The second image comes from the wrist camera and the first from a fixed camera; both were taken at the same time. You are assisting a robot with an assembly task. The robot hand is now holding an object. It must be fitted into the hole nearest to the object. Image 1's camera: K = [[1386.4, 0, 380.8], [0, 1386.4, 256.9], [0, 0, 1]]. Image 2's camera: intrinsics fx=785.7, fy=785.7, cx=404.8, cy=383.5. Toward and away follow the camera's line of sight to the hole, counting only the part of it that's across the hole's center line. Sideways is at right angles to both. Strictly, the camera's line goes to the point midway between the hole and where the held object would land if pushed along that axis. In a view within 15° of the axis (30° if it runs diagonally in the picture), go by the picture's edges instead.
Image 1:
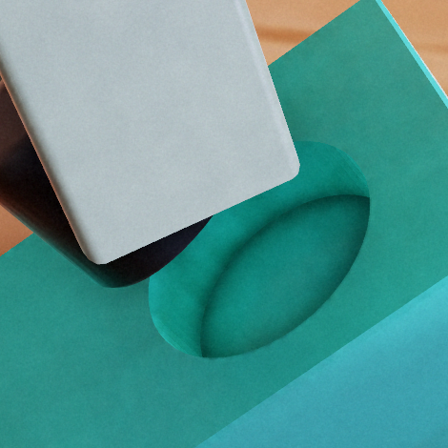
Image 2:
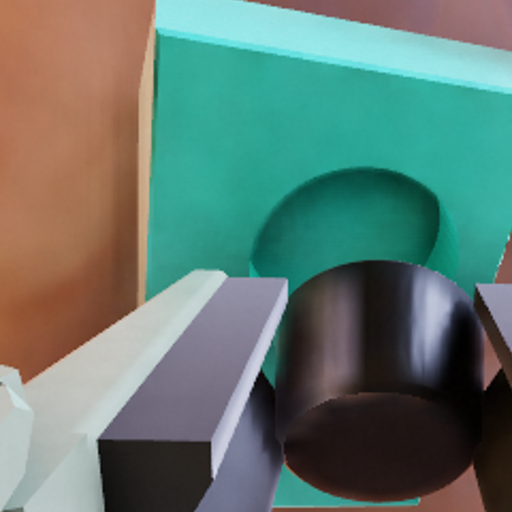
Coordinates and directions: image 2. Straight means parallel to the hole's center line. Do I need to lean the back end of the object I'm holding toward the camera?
Yes.

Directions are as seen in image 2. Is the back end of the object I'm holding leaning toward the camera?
No.

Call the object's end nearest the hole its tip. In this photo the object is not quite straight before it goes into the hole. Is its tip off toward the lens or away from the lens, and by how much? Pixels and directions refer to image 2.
Toward the lens, 6°

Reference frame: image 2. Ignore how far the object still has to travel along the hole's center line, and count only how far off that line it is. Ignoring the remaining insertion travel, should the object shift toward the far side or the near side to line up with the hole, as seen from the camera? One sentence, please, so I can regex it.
It should shift toward the near side.

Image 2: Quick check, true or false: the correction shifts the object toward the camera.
True

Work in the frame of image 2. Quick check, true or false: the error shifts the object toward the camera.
False

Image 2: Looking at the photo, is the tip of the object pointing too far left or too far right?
It's pointing too far right.

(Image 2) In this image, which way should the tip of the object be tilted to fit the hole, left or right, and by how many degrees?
Left, 14 degrees

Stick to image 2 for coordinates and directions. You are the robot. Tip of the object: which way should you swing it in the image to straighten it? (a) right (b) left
b
